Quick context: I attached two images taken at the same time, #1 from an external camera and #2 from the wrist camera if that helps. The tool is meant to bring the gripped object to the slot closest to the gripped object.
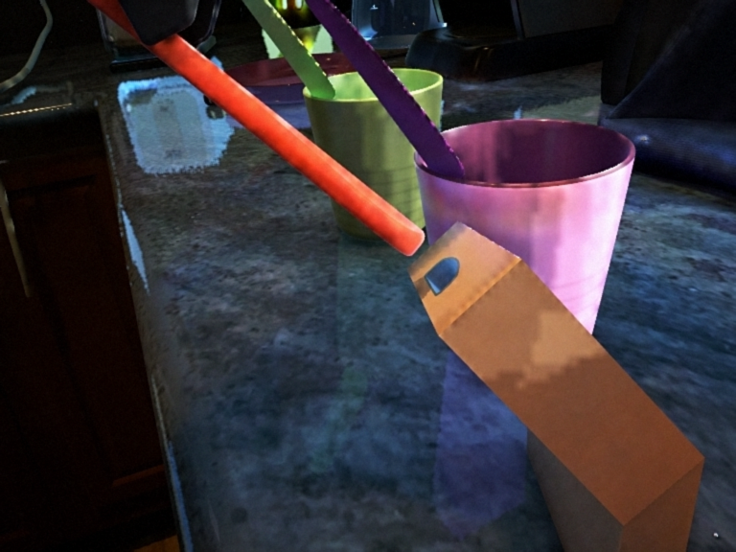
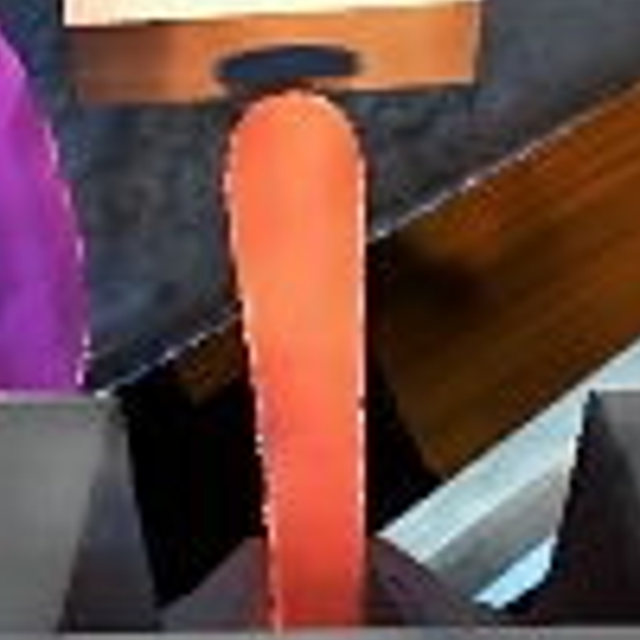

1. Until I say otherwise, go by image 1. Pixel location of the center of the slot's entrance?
(443, 272)
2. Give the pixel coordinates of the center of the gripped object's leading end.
(418, 246)
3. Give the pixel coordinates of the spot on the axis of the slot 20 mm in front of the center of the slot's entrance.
(387, 213)
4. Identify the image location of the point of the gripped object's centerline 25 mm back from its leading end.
(337, 181)
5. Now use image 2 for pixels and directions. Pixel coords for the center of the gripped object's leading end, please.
(292, 100)
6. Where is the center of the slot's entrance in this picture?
(287, 63)
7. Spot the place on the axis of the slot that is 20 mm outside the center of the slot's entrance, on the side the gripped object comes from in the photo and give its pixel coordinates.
(294, 150)
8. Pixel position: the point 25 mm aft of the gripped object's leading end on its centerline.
(301, 231)
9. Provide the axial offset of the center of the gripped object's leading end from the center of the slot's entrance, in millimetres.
9.0
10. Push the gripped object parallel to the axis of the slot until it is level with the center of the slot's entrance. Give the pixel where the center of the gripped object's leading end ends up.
(289, 63)
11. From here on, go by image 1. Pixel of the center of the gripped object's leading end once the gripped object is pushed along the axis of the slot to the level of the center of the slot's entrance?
(443, 272)
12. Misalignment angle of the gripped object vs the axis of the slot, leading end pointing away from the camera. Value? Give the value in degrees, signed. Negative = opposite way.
-0.4
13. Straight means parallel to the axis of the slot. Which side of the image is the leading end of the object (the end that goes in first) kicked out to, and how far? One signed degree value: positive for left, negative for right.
-7.7°
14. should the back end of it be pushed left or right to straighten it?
right
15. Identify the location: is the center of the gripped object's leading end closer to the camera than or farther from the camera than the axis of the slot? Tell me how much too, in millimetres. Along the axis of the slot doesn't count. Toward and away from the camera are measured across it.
0.2 mm closer
